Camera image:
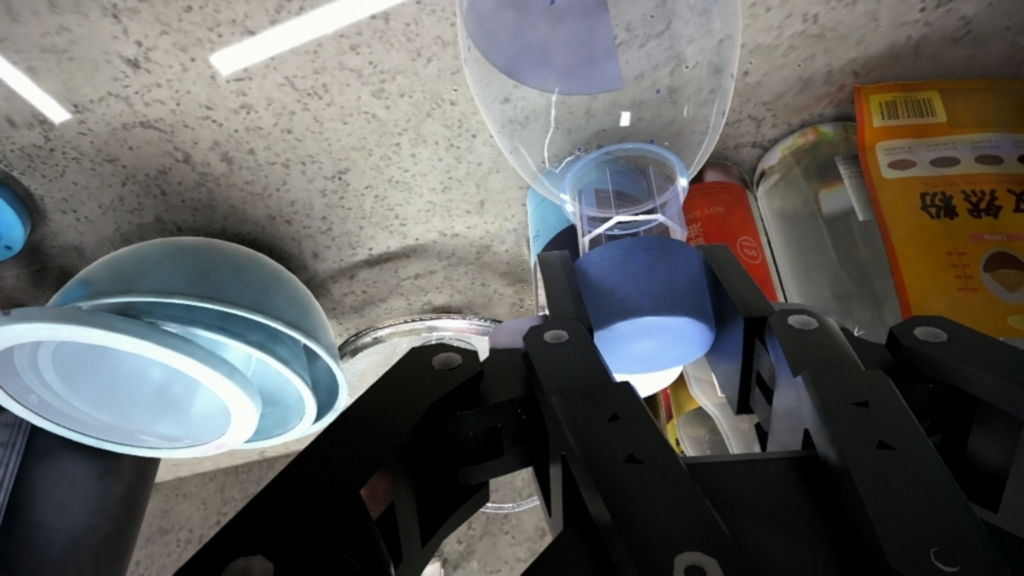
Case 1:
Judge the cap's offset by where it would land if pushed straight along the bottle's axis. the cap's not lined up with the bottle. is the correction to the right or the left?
to the right

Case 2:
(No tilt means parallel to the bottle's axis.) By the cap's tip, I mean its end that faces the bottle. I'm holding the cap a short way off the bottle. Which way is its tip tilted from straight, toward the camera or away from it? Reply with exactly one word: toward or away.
toward

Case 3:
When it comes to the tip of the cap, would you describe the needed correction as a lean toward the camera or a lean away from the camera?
Away

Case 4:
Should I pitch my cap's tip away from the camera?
Yes.

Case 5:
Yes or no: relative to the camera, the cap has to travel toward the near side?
Yes
